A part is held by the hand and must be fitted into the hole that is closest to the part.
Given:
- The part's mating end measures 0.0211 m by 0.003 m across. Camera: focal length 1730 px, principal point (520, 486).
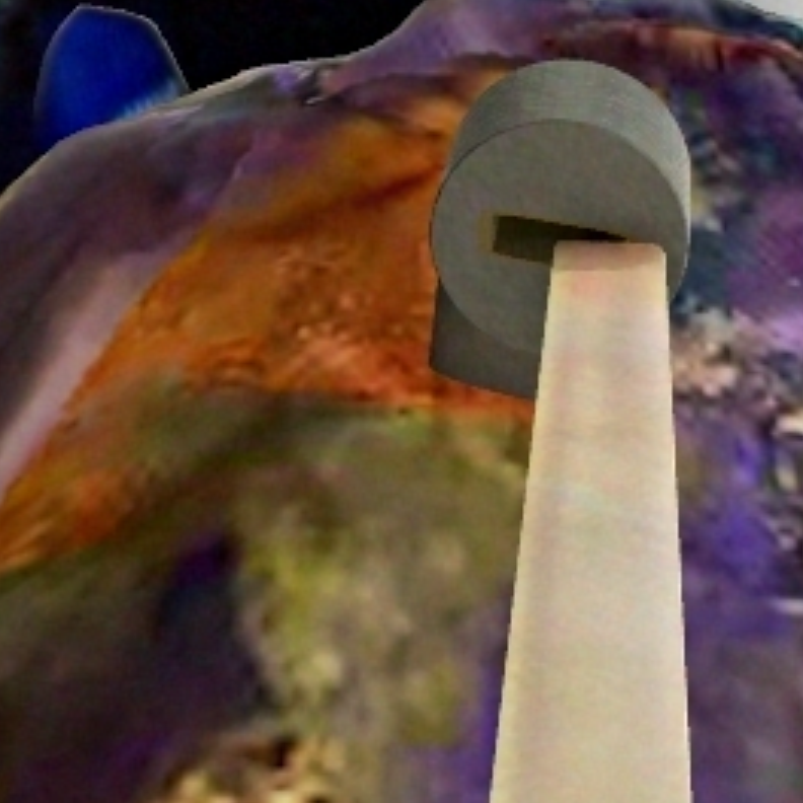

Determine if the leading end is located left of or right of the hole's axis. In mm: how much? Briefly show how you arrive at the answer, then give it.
Leading end at (610, 247), hole at (558, 244)
Gap along the axis ≈ 1.1 mm
Pushed straight in, it lands at (610, 244)
Its miss has a component of 51.9 px right
Scale that way ≈ 5.19 px/mm
Offset = 51.9 / 5.19 = 10.0 mm
Answer: 10.0 mm right
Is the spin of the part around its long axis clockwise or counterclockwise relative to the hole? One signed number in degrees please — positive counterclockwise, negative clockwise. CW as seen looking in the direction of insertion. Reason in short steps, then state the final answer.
Across its leading end, its midline runs from (557, 244) to (663, 250)
Matched to the hole, that would run from (557, 238) to (662, 256)
So it's rolled about 7° counterclockwise
Answer: 7
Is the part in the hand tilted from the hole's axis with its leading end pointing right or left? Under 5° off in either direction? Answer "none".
none
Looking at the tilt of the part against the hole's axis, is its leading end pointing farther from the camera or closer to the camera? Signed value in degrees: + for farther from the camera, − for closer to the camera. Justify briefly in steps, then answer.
If it were straight, the part would be seen about 26° from end-on
It's seen about 20° from end-on
Its tail end leans 26 - 20 = 6° closer to the camera, so its leading end points farther from the camera
Answer: 6
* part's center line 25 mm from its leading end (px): (608, 294)
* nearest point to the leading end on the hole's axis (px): (557, 247)
